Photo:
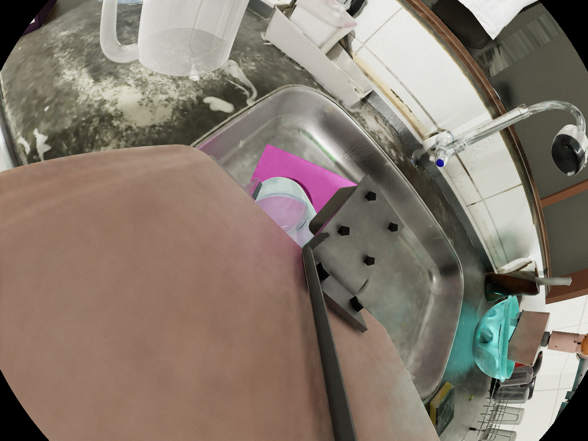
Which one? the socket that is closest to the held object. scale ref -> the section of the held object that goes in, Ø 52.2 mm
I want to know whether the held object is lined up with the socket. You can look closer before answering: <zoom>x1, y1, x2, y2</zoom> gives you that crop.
<zoom>210, 130, 330, 250</zoom>
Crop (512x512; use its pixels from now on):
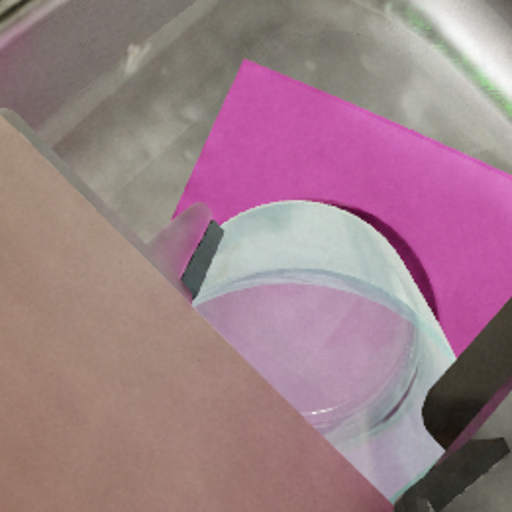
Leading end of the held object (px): (295, 315)
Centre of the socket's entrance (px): (308, 328)
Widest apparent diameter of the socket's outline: 260 px
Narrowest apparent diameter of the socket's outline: 253 px
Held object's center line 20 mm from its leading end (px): (294, 347)
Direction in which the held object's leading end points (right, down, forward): [-0.05, -0.38, 0.93]

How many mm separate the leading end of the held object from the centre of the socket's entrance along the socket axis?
Hard to tell from nearly end-on: roughly 0 to 18 mm. A look from the side would settle it.
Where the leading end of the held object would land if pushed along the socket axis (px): (304, 314)

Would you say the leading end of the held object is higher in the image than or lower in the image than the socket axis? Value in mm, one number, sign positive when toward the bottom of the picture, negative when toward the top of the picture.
-3.2

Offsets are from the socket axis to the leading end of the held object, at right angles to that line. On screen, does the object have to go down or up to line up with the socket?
Down

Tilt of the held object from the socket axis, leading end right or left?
Left

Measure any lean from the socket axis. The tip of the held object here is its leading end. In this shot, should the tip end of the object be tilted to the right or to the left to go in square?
It should be tilted to the right.

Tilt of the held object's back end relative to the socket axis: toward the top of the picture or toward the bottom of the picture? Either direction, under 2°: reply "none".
Down

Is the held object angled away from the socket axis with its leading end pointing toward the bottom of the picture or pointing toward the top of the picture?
Up
